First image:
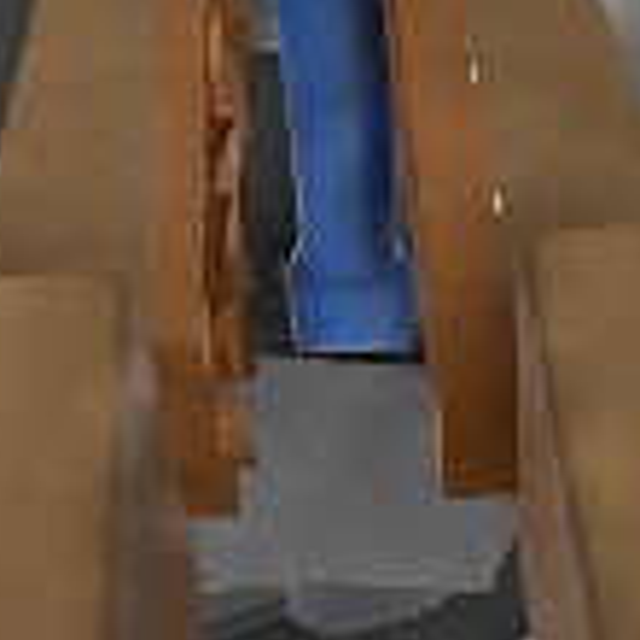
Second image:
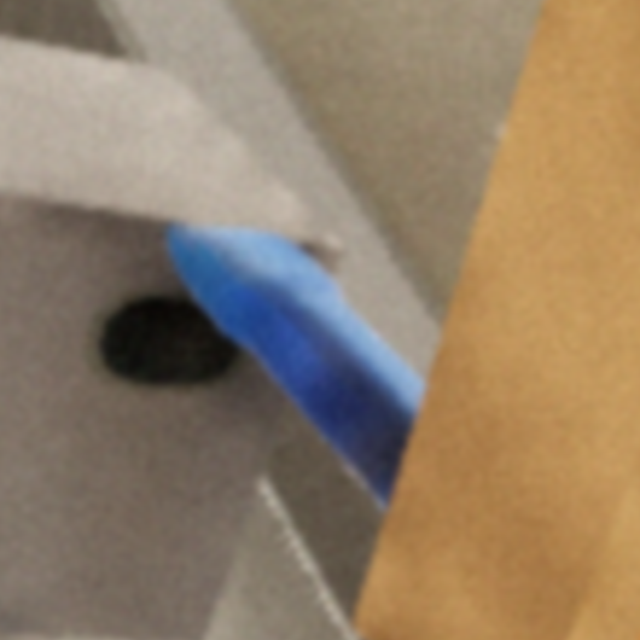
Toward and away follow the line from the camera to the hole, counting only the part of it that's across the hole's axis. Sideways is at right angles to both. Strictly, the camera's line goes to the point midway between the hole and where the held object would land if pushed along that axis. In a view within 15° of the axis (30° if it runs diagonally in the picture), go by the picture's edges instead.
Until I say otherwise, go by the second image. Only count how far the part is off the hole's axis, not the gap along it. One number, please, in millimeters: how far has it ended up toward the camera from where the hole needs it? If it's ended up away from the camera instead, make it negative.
+4.7 mm
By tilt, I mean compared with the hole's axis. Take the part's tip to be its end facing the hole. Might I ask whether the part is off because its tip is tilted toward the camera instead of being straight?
Yes
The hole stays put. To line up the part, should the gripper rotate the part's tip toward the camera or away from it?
Rotate the tip 13° away from the camera.
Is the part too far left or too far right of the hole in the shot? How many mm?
Right, 5.9 mm
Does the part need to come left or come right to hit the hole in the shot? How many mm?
Left, 5.9 mm
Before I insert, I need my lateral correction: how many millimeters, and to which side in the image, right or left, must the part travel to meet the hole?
5.9 mm, left
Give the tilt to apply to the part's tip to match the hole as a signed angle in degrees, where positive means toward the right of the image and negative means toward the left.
+2°
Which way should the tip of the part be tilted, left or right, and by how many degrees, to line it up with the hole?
Right, 2 degrees
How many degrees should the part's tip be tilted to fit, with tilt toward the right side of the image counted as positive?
2°
